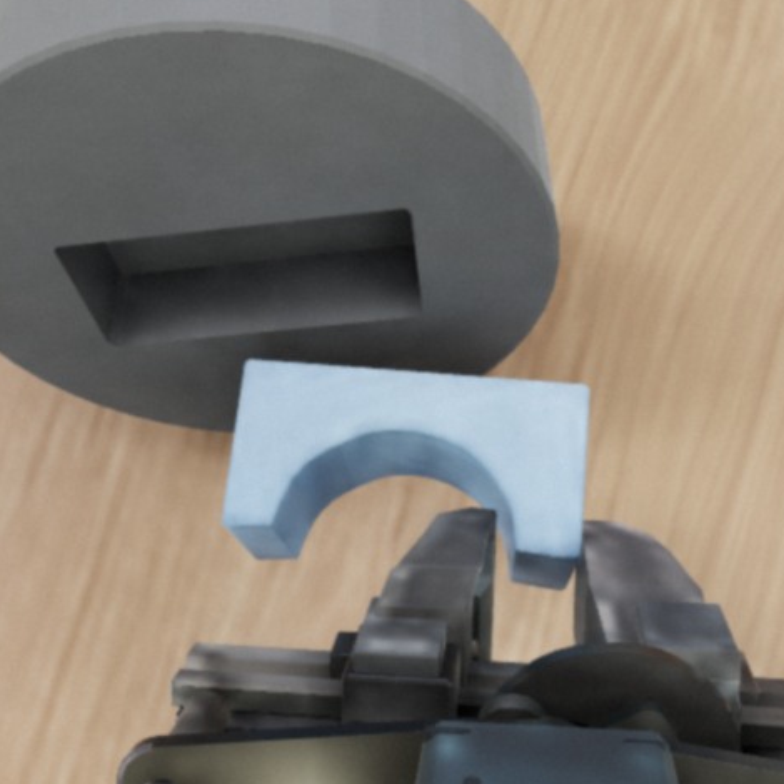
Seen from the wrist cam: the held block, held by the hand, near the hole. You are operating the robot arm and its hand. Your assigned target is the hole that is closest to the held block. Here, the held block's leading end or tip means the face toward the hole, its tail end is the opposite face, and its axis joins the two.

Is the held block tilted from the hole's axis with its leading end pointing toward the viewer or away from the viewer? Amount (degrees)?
Toward, 12 deg
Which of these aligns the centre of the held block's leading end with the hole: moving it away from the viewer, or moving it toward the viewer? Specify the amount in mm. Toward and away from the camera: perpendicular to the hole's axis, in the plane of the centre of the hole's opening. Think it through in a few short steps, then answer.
Leading end at [417, 399], hole at [247, 283]
Gap along the axis ≈ 17.2 mm
Pushed straight in, it lands at [414, 325]
Its miss has a component of 39.1 px away from the viewer
Scale that way ≈ 3.11 px/mm
Offset = 39.1 / 3.11 = 12.6 mm
Answer: Toward, 12.6 mm
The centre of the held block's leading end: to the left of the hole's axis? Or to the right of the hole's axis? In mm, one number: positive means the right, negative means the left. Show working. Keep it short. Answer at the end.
Leading end at [417, 399], hole at [247, 283]
Gap along the axis ≈ 17.2 mm
Pushed straight in, it lands at [414, 325]
Its miss has a component of 167.3 px to the right
Scale that way ≈ 5.19 px/mm
Offset = 167.3 / 5.19 = 32.2 mm
Answer: 32.2
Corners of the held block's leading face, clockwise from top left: [238, 356], [590, 383], [581, 438], [274, 412]
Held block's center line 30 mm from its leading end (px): [397, 554]
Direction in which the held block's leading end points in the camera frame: [0.13, -0.93, 0.36]
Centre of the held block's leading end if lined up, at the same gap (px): [242, 360]
